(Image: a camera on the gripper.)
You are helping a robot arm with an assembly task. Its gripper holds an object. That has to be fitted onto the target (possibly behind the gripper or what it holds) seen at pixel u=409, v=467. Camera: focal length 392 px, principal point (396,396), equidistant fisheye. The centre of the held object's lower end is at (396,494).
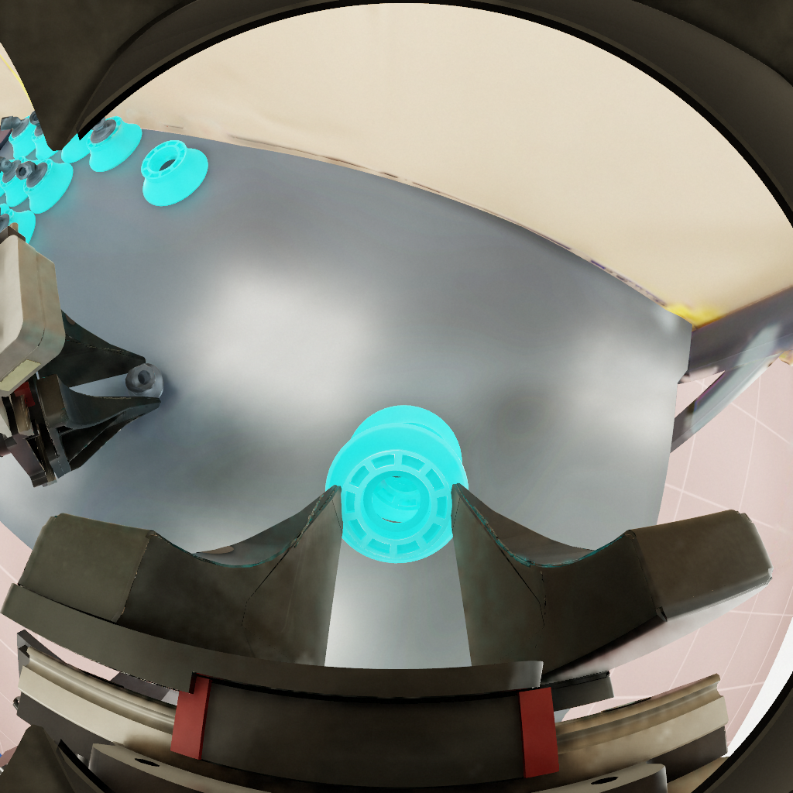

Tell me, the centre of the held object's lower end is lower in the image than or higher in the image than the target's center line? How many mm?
11 mm lower
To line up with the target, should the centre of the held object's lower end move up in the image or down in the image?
up
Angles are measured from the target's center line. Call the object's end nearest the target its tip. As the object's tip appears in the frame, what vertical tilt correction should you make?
Tip tilted down
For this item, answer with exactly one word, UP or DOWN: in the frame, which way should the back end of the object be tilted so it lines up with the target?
UP
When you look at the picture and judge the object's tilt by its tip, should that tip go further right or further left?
The tip should go further left.
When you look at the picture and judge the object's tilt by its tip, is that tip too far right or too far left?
The tip is too far right.
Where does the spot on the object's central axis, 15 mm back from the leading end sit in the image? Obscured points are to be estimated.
(396,500)
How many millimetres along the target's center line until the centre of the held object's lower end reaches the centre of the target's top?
Hard to tell from nearly end-on: probably 1 to 21 mm. A look from the side would help.
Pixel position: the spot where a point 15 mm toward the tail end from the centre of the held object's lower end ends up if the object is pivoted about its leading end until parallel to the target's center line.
(399,499)
